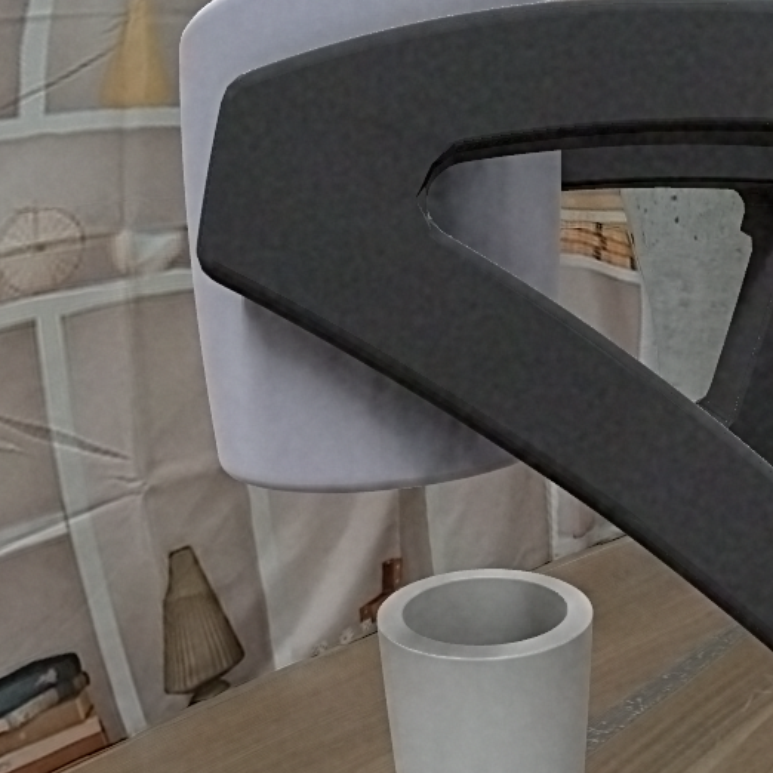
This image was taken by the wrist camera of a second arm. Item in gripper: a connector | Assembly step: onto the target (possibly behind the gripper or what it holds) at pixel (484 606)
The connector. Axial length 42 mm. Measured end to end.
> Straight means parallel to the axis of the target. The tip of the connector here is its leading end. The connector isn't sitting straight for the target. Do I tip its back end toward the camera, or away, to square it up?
Away

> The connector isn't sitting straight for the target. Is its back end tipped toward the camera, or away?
Toward

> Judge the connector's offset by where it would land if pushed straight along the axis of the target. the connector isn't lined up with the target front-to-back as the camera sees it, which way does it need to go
back, away from the camera

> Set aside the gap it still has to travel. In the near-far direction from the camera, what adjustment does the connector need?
Move it farther from the camera.

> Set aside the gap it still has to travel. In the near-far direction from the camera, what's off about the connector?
It's too near the camera.

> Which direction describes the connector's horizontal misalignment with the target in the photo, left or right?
Left

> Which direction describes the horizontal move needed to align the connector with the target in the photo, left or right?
Right

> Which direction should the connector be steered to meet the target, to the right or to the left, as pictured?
It should be steered to the right.
